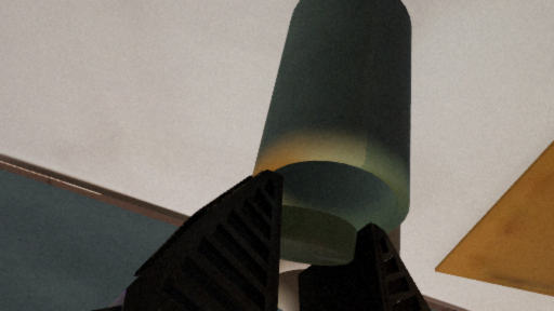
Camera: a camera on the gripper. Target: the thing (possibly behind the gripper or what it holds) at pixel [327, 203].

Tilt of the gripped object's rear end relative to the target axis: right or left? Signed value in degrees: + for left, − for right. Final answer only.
0.3
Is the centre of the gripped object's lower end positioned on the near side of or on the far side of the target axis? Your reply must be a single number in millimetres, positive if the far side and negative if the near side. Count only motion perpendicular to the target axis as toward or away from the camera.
-1.5
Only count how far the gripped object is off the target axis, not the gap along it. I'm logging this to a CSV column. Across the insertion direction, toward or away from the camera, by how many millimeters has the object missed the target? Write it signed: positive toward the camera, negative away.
1.5
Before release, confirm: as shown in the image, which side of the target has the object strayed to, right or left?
Left
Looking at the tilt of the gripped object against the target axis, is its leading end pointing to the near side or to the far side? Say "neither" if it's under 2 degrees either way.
near side
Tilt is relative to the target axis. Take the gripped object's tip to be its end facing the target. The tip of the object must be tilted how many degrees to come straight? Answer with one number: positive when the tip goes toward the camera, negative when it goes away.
-16.3°
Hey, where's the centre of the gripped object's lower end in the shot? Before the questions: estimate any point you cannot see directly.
[299, 222]
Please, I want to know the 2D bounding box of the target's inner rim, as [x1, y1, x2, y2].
[260, 160, 398, 238]
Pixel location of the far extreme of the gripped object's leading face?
[299, 235]
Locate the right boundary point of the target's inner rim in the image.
[397, 214]
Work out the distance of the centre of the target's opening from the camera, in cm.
12.2 cm
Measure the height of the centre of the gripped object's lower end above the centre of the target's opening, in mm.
7.2
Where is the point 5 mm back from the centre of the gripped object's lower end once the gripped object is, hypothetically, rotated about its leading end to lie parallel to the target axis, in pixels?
[296, 241]
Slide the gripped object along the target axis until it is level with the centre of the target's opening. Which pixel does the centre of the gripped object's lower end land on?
[304, 196]
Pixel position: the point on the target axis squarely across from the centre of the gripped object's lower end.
[324, 229]
